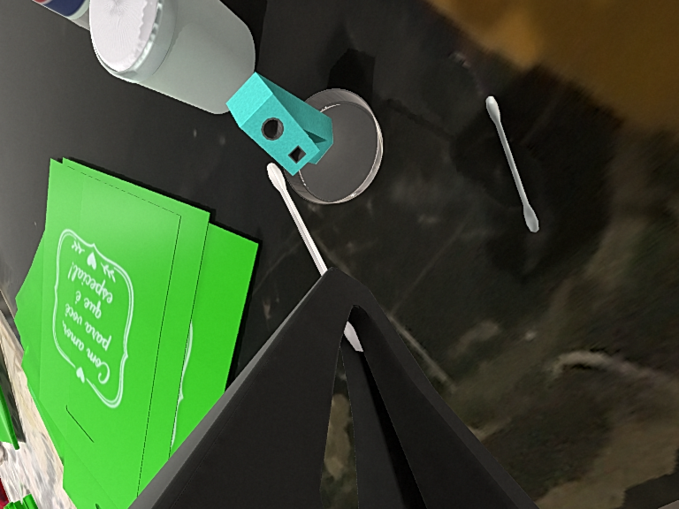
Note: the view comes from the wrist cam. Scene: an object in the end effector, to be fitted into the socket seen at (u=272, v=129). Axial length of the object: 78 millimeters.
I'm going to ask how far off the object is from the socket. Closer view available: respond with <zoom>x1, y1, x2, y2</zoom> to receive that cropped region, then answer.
<zoom>190, 100, 330, 240</zoom>
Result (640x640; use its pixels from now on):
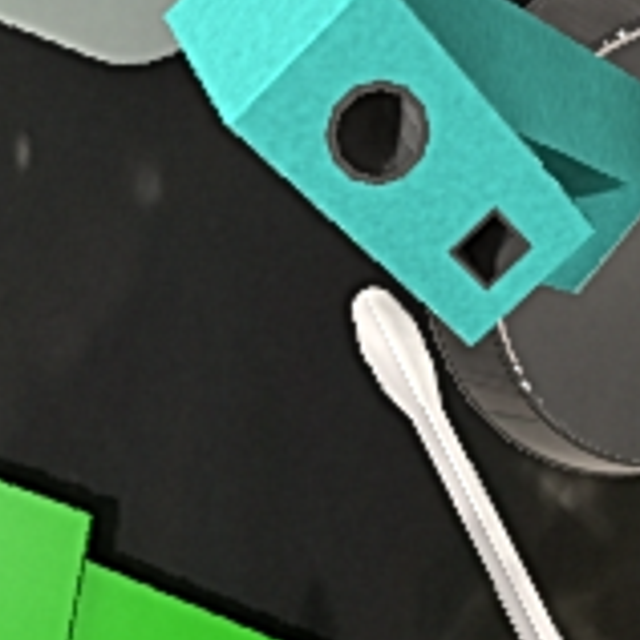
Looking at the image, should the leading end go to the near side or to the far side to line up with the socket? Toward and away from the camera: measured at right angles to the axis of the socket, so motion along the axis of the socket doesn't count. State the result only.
Far side
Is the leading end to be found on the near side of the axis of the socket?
Yes
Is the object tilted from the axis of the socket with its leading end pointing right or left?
Right
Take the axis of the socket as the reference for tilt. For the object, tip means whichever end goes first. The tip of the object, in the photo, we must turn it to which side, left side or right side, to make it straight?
left
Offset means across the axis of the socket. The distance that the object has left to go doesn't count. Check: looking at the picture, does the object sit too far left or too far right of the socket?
Too far left
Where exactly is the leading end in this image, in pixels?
(368, 296)
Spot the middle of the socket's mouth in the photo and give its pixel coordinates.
(378, 134)
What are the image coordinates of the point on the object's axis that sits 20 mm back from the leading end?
(445, 449)
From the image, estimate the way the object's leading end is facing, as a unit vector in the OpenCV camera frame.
[-0.42, -0.76, 0.50]
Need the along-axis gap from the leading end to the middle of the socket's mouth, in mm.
26.4
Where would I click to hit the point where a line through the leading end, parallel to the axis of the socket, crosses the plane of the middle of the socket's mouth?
(278, 148)
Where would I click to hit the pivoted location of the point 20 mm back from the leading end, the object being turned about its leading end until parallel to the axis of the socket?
(453, 436)
